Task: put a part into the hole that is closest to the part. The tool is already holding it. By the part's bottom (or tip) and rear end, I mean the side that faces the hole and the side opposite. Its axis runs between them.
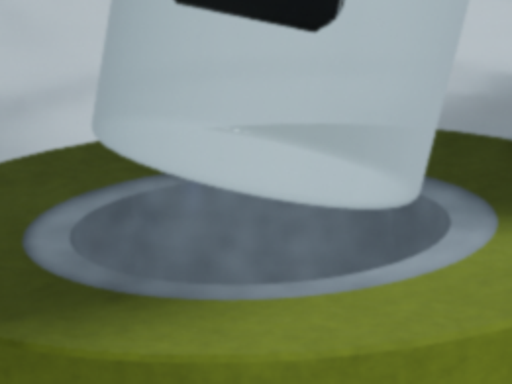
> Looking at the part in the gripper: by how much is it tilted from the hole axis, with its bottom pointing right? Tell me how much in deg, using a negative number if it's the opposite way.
-14
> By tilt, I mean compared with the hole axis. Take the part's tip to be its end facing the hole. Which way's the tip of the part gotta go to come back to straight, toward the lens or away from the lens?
Away
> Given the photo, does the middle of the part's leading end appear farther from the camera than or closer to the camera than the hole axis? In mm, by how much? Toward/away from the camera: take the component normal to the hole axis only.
farther, 1.1 mm
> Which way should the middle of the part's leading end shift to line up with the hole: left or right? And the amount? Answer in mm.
right, 0.4 mm
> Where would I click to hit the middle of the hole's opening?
[260, 227]
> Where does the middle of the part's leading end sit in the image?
[254, 165]
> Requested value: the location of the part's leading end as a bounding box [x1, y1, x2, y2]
[90, 122, 418, 211]
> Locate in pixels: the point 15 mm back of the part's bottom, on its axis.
[277, 52]
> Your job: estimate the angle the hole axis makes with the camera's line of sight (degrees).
74°
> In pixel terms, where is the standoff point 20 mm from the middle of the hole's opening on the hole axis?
[253, 76]
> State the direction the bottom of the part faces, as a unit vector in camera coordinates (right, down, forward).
[-0.20, 0.97, 0.13]
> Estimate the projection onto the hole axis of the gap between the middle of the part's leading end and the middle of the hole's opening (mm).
7.9 mm
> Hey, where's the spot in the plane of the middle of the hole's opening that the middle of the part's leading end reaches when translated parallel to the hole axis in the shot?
[256, 225]
